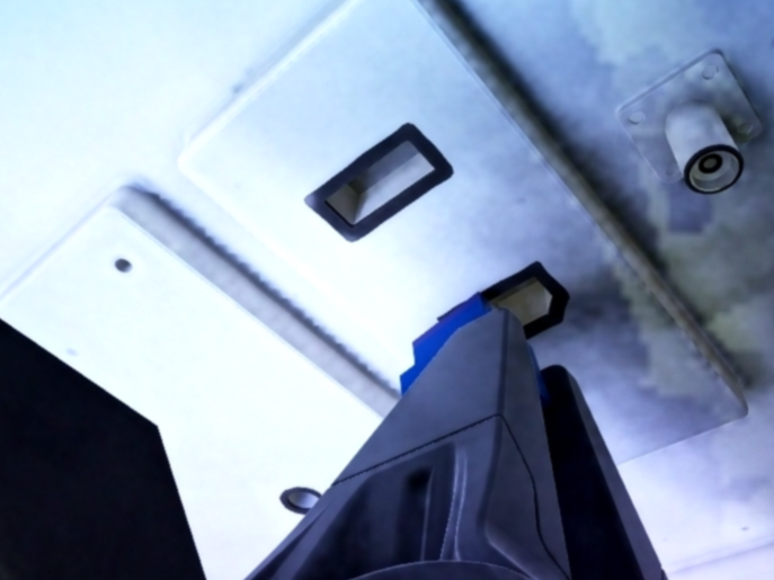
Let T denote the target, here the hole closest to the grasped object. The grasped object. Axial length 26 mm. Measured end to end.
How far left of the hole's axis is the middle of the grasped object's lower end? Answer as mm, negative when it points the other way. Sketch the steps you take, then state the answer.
Leading end at [458, 329], hole at [508, 314]
Gap along the axis ≈ 3.1 mm
Pushed straight in, it lands at [458, 318]
Its miss has a component of 50.2 px left
Scale that way ≈ 5.18 px/mm
Offset = 50.2 / 5.18 = 9.7 mm
So: 9.7
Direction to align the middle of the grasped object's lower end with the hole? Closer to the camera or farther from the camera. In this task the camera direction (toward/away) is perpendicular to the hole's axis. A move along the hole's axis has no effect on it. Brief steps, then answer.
Leading end at [458, 329], hole at [508, 314]
Gap along the axis ≈ 3.1 mm
Pushed straight in, it lands at [458, 318]
Its miss has a component of 3.3 px farther from the camera
Scale that way ≈ 3.78 px/mm
Offset = 3.3 / 3.78 = 0.9 mm
So: Closer
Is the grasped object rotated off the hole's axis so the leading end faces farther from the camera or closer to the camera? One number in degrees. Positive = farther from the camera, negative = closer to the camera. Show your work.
Leading end at [458, 329]
10 mm back along its center line: [465, 361]
If it were straight, that would be at [457, 367]
The difference has a component of 5.4 px closer to the camera
At about 3.82 px/mm, that's 5.4 / 3.82 = 1.4 mm
Its rear end leans asin(1.4 / 10) = 8° that way, so its leading end points farther from the camera
So: 8
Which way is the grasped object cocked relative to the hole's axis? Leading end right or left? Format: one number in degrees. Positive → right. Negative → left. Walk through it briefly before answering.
Leading end at [458, 329]
10 mm back along its center line: [465, 361]
If it were straight, that would be at [457, 367]
The difference has a component of 8.3 px right
At about 5.54 px/mm, that's 8.3 / 5.54 = 1.5 mm
Its rear end leans asin(1.5 / 10) = 9° that way, so its leading end points left
So: -9
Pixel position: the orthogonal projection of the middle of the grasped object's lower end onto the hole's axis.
[509, 325]
